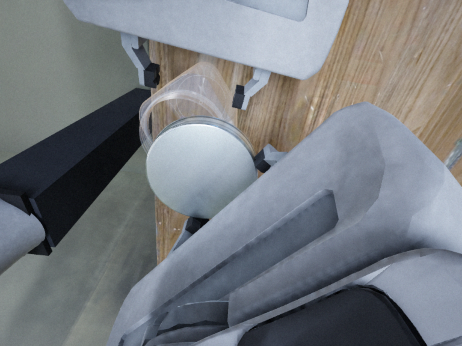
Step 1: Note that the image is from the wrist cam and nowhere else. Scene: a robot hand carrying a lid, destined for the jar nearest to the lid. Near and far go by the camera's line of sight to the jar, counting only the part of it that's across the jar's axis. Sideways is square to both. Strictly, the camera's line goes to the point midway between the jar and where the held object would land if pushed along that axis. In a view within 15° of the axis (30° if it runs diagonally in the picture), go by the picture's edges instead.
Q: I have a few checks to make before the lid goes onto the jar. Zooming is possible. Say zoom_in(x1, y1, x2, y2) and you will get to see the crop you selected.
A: zoom_in(60, 60, 280, 280)
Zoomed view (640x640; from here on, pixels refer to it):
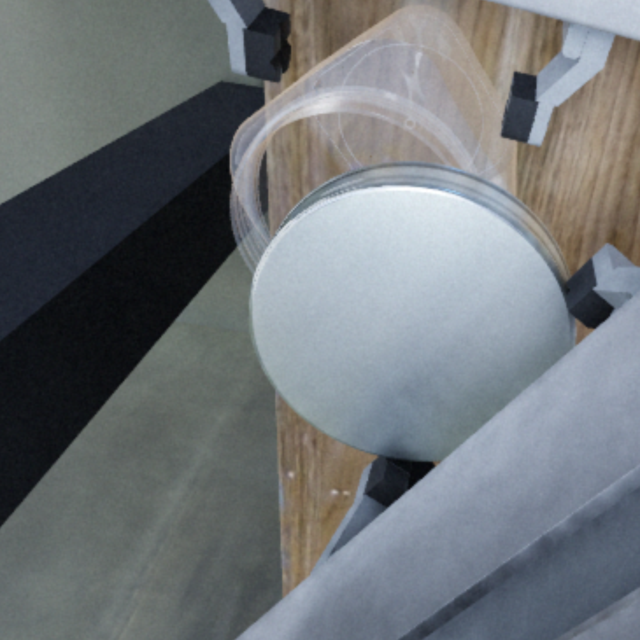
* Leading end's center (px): [419, 312]
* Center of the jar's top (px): [354, 233]
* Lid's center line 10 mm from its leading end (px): [414, 331]
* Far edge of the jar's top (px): [322, 328]
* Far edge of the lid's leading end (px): [373, 422]
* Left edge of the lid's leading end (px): [267, 256]
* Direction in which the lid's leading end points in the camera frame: [0.02, -0.52, 0.85]
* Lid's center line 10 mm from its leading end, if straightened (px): [414, 332]
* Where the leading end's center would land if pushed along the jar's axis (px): [433, 256]
